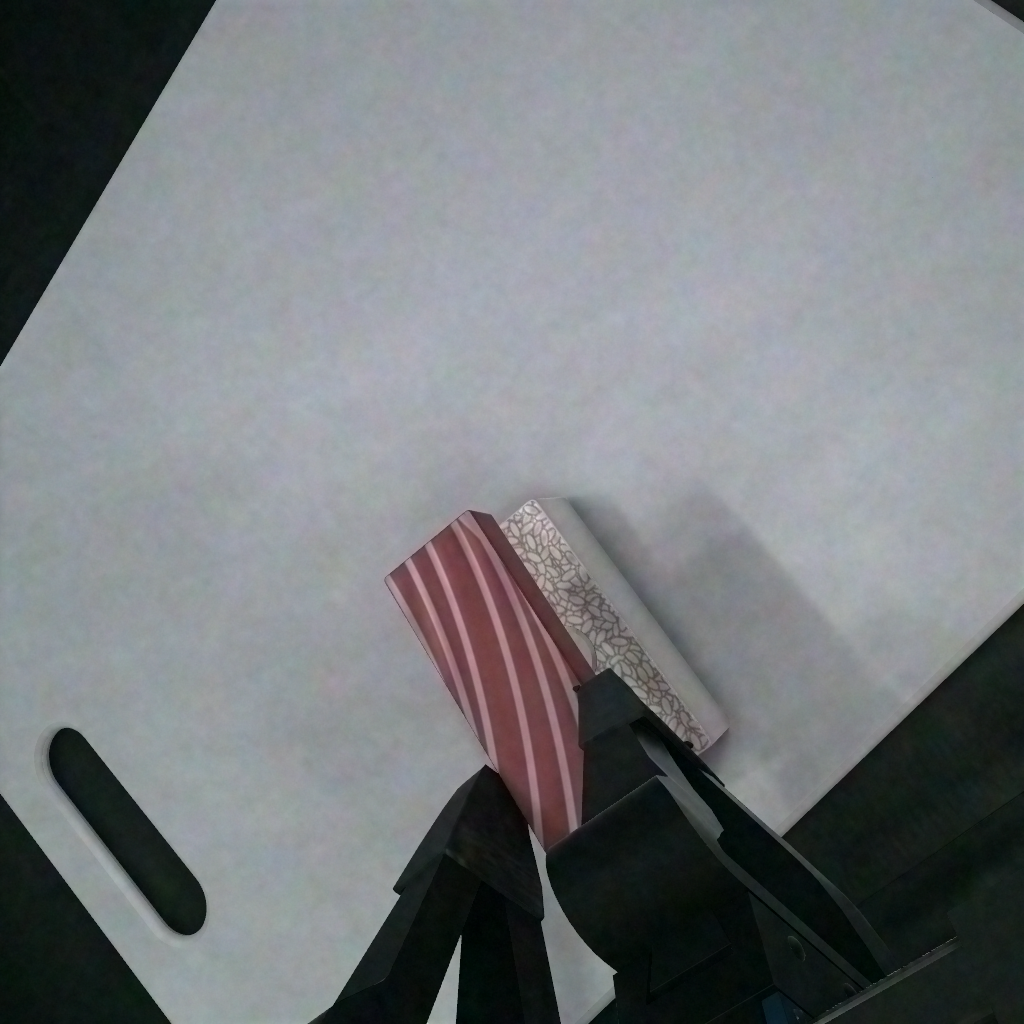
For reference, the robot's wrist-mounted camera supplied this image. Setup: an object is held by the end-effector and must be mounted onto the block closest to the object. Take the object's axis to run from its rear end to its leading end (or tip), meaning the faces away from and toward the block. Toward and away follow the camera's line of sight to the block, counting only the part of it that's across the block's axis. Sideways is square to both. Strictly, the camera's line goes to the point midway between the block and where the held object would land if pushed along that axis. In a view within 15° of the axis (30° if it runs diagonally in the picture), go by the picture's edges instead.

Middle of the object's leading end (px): (542, 697)
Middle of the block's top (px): (563, 659)
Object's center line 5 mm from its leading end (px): (531, 698)
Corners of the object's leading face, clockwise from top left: (406, 580), (489, 509), (702, 834), (601, 903)
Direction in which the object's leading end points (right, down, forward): [0.45, 0.10, 0.89]
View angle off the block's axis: 23.1°
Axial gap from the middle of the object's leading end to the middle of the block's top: 39.1 mm
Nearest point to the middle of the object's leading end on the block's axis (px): (494, 691)
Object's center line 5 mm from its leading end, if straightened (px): (533, 702)
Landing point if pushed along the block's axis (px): (605, 664)
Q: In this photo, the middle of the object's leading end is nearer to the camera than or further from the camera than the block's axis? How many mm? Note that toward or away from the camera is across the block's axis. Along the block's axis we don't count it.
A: 9.1 mm nearer
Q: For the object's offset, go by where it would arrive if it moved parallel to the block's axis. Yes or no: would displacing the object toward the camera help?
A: No
